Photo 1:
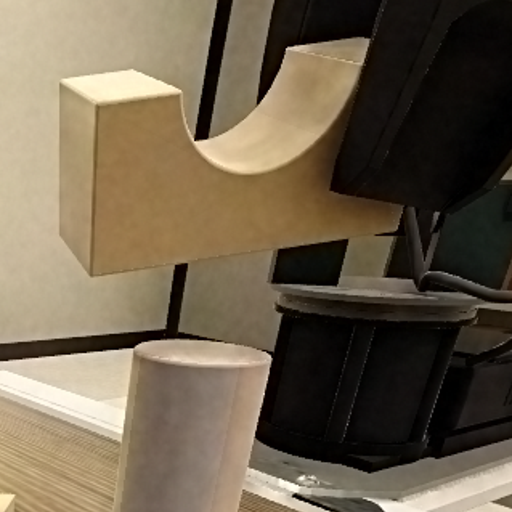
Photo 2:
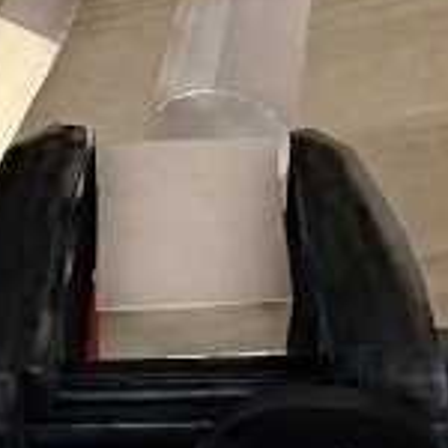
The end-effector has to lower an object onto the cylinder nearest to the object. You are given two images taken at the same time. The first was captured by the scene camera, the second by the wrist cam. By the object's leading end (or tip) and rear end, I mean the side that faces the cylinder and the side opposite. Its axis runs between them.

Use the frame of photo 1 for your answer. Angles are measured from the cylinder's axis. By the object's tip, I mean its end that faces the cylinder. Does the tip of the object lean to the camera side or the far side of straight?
It leans to the far side, by 15°.
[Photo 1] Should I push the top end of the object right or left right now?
Right
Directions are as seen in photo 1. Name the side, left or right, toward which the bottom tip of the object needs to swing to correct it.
left
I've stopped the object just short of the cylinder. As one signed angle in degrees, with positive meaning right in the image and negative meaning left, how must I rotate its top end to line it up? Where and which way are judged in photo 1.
2°
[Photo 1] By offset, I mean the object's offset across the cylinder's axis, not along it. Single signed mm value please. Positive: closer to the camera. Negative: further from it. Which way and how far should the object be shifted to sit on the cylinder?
3
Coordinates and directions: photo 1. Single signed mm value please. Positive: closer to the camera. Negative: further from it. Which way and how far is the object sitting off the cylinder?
-3
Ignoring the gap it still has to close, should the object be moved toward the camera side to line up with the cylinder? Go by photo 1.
Yes
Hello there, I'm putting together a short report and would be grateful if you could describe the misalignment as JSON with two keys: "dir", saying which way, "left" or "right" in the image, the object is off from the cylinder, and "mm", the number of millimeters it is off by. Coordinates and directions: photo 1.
{"dir": "left", "mm": 1}
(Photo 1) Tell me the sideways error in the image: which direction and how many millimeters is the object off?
Left, 1 mm
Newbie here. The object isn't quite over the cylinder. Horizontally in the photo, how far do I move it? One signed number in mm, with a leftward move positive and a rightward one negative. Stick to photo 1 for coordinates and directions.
-1 mm
